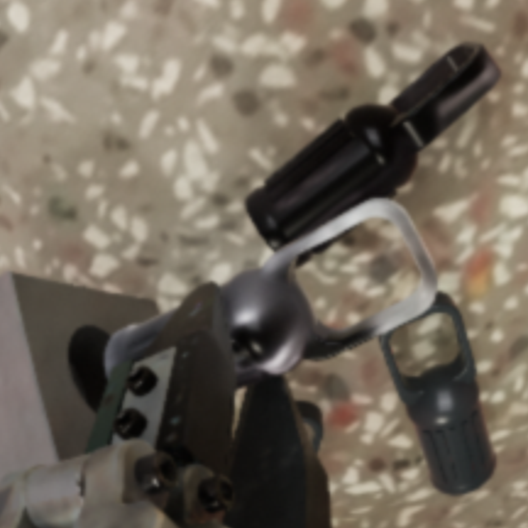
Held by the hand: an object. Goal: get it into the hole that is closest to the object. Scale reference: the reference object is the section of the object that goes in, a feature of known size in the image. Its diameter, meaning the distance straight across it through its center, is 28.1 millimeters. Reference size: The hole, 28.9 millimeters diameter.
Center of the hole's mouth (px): [103, 372]
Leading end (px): [138, 376]
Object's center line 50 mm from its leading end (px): [301, 305]
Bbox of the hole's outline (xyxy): [67, 325, 135, 420]
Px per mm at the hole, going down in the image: 3.6
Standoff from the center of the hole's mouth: 9 mm
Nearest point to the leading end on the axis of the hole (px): [127, 362]
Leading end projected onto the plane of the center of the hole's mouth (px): [113, 386]

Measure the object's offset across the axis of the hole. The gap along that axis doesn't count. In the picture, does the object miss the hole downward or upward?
It misses downward in the picture.

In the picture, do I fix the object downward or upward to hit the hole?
Fix it upward in the picture.

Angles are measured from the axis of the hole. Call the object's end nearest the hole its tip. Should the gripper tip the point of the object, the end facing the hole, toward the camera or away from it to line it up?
Toward the camera

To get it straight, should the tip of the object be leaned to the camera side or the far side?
Lean it 4° to the camera side.
